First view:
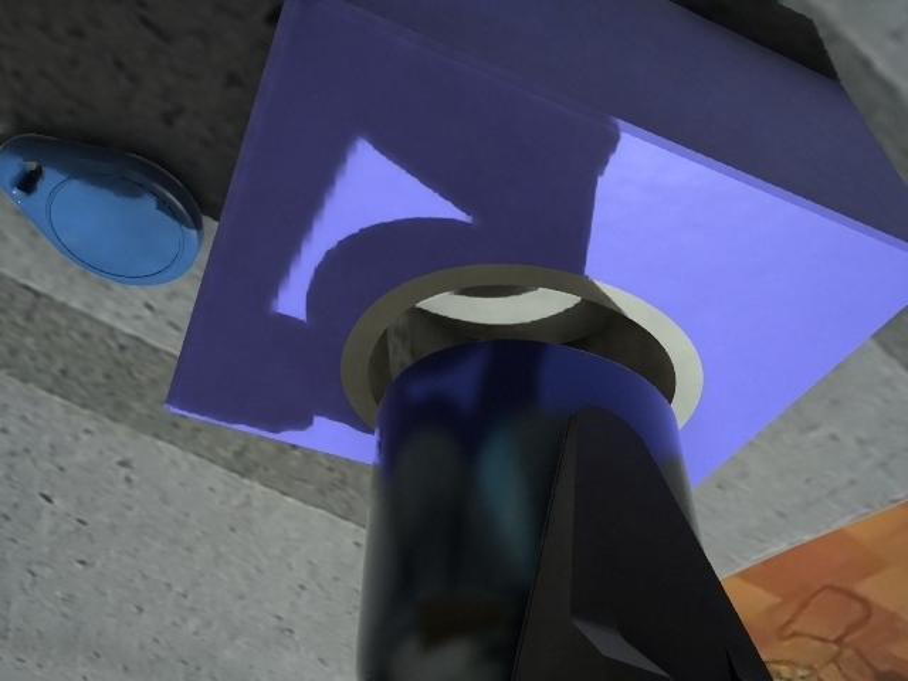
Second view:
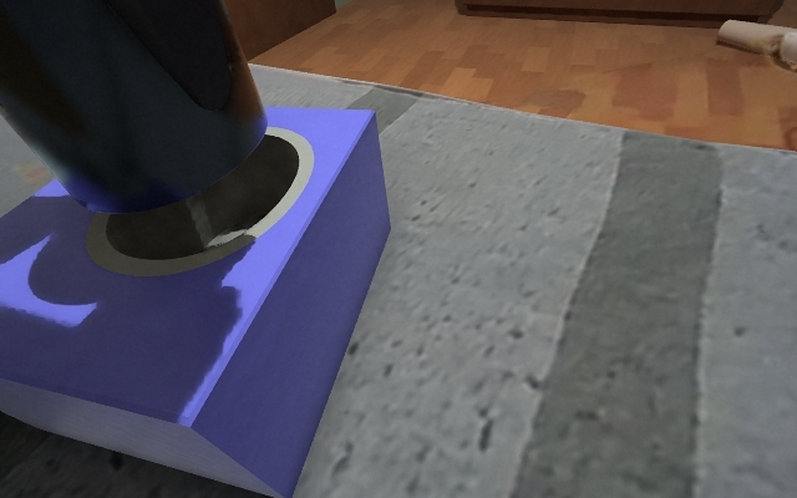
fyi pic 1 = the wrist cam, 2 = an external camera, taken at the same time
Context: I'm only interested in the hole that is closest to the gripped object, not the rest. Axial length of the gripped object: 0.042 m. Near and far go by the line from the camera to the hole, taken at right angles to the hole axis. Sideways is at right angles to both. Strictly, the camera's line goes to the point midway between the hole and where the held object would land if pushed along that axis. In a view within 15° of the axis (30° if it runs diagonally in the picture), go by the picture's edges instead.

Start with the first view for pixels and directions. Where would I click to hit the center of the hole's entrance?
[522, 388]
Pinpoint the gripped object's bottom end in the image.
[527, 433]
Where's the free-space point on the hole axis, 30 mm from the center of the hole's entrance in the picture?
[534, 602]
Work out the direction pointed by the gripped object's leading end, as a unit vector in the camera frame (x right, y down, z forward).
[0.01, -0.71, 0.71]
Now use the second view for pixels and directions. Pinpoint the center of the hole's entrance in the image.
[209, 185]
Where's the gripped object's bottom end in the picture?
[179, 148]
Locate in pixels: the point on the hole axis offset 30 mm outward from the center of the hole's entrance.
[119, 18]
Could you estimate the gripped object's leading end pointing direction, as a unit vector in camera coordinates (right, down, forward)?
[0.10, 0.69, 0.72]
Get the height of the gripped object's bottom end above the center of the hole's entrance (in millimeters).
8.8
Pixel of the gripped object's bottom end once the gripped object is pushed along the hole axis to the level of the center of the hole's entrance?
[200, 186]
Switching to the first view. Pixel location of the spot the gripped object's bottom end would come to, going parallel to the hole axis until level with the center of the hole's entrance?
[524, 379]
